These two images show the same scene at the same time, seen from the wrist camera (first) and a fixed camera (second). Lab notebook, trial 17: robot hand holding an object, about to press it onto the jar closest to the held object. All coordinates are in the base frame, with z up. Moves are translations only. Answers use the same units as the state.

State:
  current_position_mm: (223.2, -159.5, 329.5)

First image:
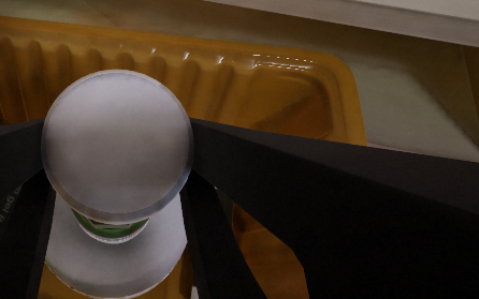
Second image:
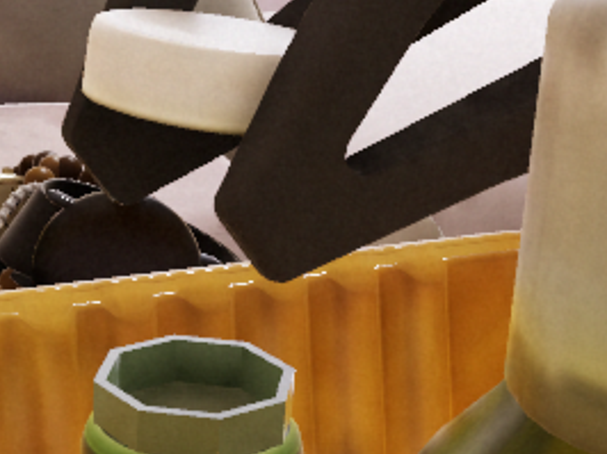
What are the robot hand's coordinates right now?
(223.2, -159.5, 329.5)
